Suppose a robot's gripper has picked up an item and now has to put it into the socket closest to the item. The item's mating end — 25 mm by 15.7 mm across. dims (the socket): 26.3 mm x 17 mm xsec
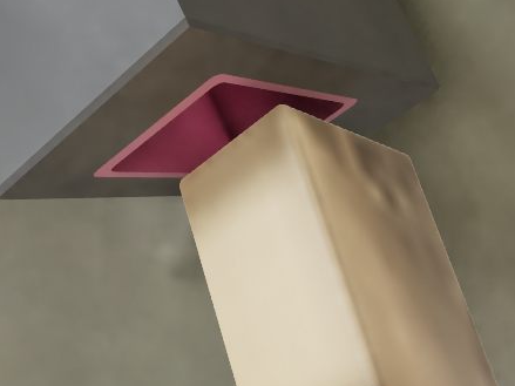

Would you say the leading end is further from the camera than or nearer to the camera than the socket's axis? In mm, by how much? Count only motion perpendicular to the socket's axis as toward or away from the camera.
Nearer, 1 mm

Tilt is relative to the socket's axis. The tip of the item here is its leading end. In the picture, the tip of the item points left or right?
right

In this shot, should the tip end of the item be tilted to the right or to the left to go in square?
It should be tilted to the left.

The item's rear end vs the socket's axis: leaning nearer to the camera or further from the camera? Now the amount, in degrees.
Nearer, 11°

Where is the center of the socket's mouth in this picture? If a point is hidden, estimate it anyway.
(235, 135)

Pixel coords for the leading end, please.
(299, 165)

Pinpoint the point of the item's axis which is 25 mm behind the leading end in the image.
(374, 371)

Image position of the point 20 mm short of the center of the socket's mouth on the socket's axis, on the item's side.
(310, 292)

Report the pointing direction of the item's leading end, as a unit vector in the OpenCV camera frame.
[-0.31, -0.91, 0.29]

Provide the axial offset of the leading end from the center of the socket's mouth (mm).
7 mm

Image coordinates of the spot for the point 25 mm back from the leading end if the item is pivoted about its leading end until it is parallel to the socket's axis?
(396, 368)

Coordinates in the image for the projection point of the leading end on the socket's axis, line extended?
(260, 186)

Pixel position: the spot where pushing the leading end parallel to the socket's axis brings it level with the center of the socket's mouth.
(274, 113)

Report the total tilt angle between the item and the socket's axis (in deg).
12°
